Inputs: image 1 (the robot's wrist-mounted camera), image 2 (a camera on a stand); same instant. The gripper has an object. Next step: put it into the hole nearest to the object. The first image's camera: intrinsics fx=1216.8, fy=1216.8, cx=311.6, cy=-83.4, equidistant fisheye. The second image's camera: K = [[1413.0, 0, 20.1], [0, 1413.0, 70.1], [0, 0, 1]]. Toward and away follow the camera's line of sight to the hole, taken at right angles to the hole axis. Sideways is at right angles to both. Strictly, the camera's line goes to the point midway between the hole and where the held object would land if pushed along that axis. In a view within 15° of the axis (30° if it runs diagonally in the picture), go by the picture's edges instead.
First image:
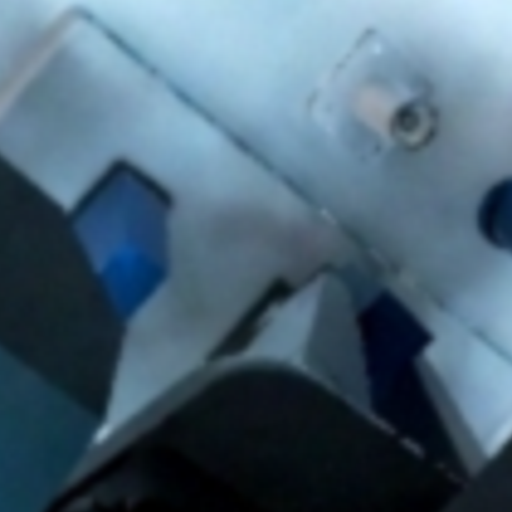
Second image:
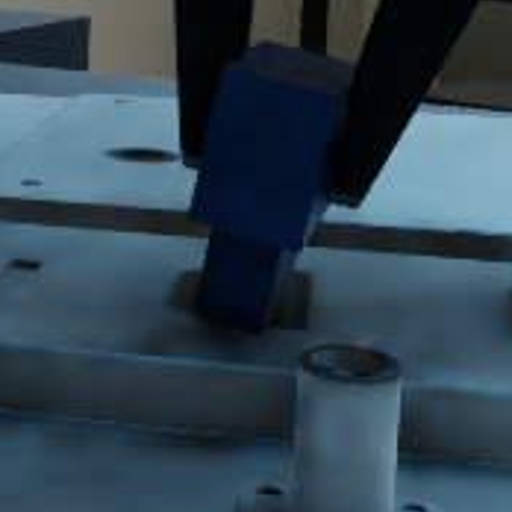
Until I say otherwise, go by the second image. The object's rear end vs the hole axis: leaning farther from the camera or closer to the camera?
closer

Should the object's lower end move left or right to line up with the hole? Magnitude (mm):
0 mm

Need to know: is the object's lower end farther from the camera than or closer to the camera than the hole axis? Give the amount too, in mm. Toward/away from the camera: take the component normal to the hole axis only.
10 mm closer

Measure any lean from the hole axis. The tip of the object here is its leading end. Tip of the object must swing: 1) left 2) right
2
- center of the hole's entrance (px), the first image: [264, 351]
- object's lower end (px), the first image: [306, 310]
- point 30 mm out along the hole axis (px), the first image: [337, 443]
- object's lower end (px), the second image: [240, 301]
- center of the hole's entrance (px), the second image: [241, 293]
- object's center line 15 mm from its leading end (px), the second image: [272, 171]
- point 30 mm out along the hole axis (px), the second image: [254, 35]
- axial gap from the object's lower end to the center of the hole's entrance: 2 mm
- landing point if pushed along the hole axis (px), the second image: [239, 319]
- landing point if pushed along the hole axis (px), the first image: [301, 305]

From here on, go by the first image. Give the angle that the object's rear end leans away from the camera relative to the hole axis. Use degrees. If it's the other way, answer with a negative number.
-11

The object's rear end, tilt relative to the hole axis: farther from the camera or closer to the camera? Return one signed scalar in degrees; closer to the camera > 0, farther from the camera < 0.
11
